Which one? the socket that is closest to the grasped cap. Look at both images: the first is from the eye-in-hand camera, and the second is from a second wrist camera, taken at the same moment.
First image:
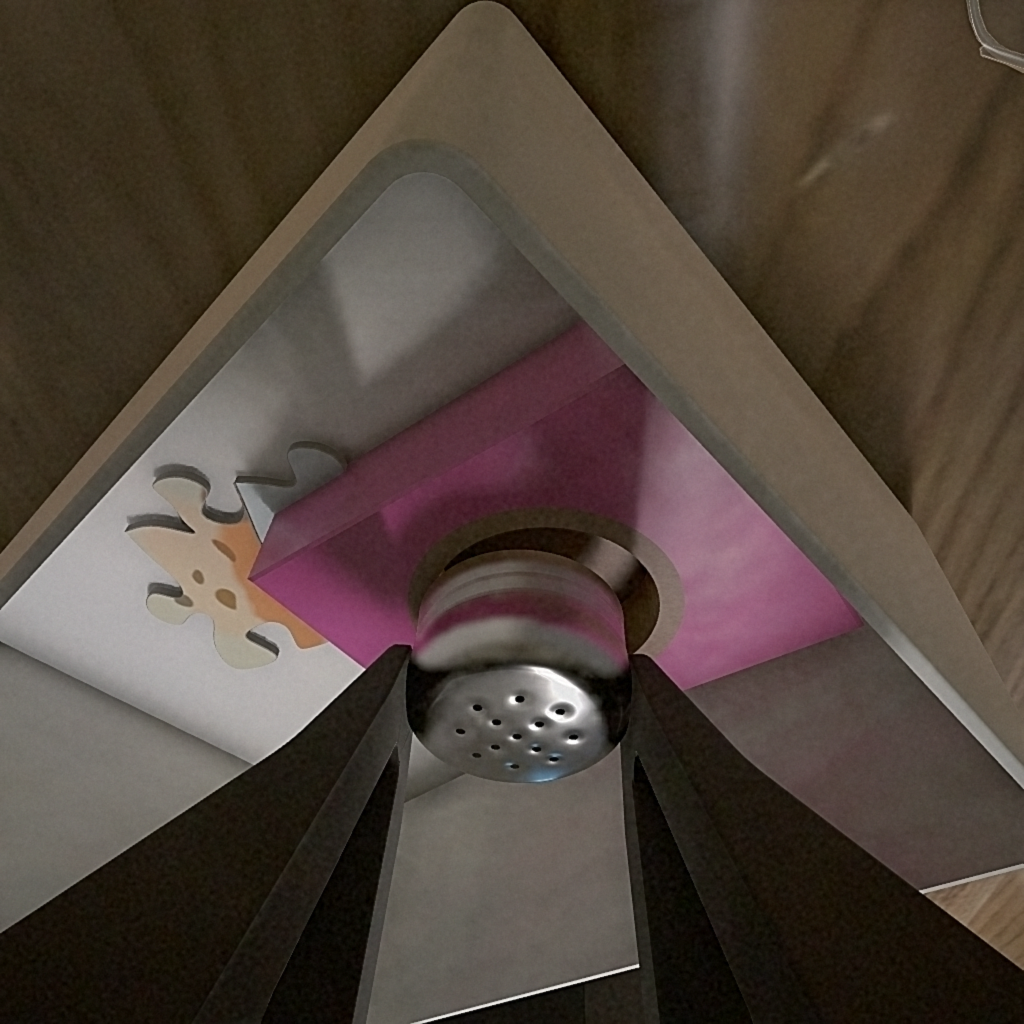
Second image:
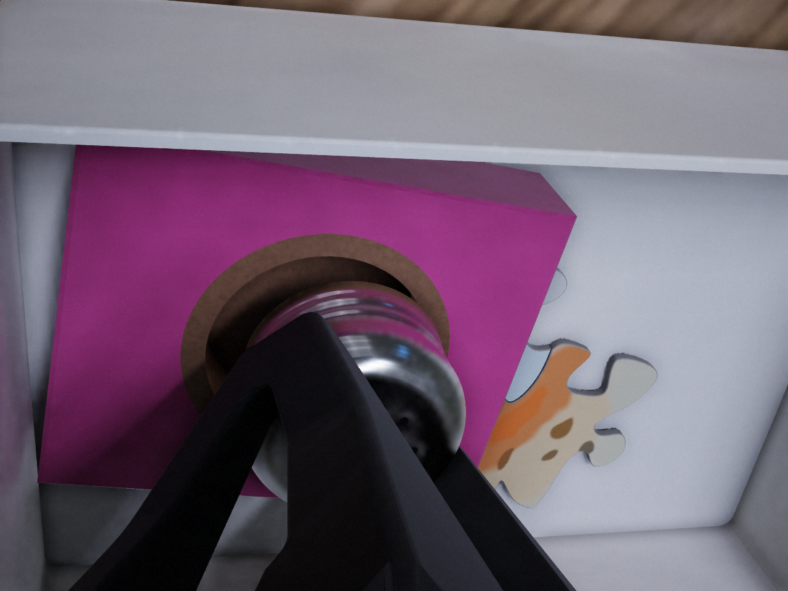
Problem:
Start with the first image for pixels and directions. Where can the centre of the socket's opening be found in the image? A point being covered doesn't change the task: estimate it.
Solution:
(545, 611)
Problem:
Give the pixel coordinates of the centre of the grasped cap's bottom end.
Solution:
(520, 625)
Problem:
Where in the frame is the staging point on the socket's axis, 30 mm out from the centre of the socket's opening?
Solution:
(544, 781)
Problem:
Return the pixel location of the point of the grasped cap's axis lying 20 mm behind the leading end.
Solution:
(517, 729)
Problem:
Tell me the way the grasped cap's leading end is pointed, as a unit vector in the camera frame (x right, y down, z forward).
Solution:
[0.03, -0.62, 0.78]
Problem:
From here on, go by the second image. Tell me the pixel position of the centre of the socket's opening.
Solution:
(318, 354)
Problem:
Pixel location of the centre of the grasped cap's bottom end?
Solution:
(343, 366)
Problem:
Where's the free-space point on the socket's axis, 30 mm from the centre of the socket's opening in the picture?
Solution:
(347, 475)
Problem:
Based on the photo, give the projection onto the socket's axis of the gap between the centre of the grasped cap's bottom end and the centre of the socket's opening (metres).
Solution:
0.001 m
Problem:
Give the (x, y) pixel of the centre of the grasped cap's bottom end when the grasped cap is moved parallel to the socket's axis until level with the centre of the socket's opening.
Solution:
(342, 361)
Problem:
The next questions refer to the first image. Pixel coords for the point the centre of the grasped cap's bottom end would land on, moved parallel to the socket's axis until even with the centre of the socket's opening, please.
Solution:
(521, 618)
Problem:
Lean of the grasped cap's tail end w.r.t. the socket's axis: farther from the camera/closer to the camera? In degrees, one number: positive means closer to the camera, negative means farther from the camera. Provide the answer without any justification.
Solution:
+2
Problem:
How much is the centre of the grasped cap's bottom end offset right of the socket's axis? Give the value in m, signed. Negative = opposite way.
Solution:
-0.004
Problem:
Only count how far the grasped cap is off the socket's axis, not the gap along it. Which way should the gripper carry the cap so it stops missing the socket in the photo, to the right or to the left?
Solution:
It should carry it to the right.
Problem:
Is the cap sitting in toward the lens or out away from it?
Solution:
out
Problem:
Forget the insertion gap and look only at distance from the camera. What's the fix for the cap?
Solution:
Move it toward the camera.
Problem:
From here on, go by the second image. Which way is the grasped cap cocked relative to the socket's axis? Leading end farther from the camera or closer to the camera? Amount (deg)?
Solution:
Closer, 1°
